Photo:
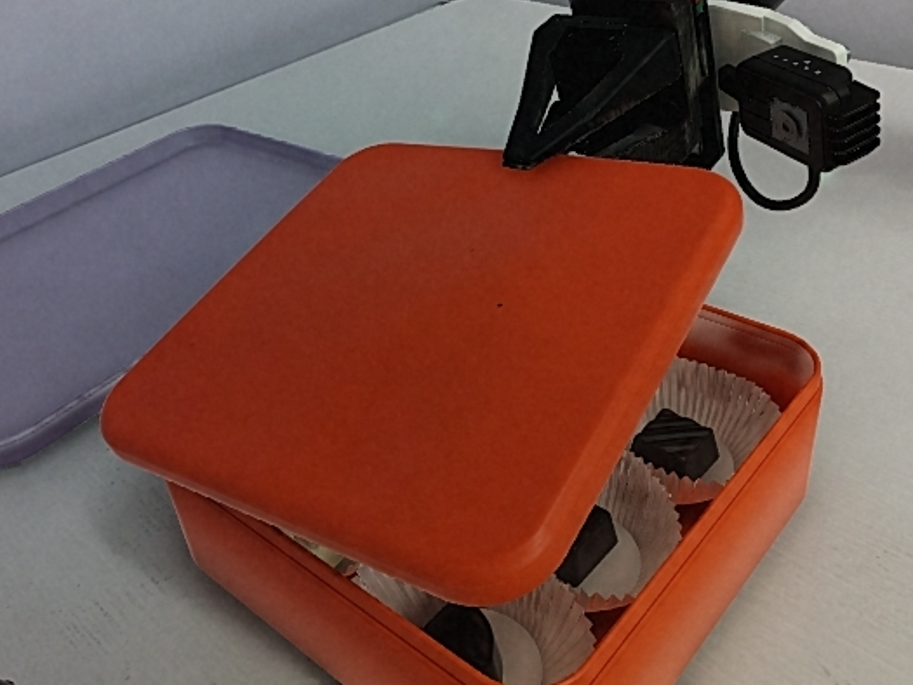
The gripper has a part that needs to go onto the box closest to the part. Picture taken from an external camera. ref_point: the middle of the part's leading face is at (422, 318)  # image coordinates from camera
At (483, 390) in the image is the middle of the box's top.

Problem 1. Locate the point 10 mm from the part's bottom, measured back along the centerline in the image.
(414, 297)
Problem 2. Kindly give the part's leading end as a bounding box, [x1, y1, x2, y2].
[82, 154, 765, 635]
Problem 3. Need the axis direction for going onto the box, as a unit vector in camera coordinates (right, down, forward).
[0.12, 0.84, 0.53]
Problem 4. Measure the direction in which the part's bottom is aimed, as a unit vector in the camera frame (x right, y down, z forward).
[0.29, 0.76, 0.58]
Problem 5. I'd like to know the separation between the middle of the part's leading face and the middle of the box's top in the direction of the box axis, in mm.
23.7 mm
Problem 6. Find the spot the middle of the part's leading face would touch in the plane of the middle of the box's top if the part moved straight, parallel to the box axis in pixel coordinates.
(429, 369)
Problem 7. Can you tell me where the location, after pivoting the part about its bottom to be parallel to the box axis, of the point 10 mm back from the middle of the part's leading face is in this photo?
(419, 295)
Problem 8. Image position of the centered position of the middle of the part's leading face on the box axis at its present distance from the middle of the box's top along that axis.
(478, 338)
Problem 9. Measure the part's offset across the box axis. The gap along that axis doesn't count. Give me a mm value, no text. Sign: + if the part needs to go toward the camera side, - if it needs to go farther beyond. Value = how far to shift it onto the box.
15.8
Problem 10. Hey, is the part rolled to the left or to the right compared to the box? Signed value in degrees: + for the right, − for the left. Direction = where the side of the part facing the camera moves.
8
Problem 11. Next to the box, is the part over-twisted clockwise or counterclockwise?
counterclockwise
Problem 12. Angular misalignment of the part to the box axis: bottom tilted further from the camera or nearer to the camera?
further
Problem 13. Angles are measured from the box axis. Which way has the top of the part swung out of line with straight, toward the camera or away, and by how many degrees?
Toward the camera, 5°
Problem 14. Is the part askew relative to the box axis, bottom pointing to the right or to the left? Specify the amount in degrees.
right, 10°
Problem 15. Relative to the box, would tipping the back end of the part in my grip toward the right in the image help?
Yes
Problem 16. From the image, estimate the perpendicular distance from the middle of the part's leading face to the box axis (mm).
24.7 mm
